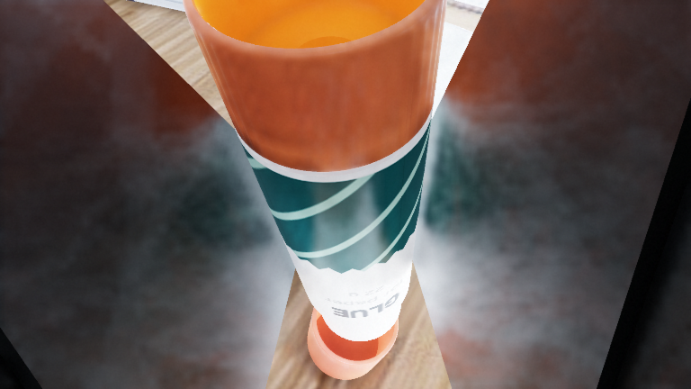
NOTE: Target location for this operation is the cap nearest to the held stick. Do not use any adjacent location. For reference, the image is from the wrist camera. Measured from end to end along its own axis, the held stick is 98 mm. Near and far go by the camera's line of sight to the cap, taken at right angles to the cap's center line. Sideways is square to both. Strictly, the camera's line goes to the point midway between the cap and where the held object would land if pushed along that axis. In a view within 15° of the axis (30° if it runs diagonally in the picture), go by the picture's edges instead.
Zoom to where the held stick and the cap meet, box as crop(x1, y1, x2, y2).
crop(240, 59, 570, 389)
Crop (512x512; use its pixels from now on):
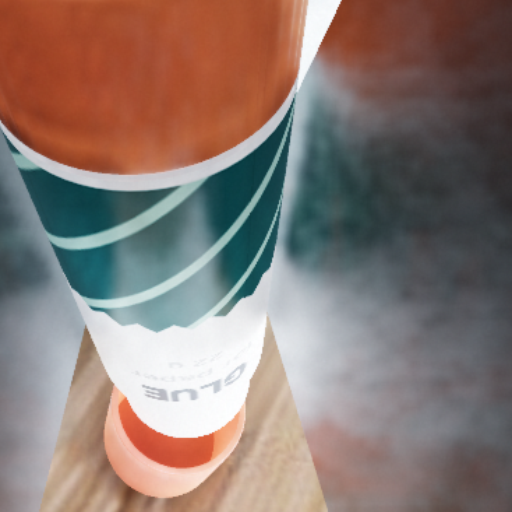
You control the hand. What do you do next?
Swing the held stick's upper end 11° to the right and 6° further from the camera, pivoting on its bottom. Move the held stick 1.6 mm to the right and 2.2 mm nearer to the camera. Then slide it straight in.
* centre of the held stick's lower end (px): [186, 372]
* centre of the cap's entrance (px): [179, 403]
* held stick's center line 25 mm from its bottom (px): [178, 318]
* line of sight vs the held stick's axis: 19°
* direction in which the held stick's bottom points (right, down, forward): [0.08, 0.54, 0.84]
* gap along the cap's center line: 10.0 mm
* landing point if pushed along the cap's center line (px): [177, 390]
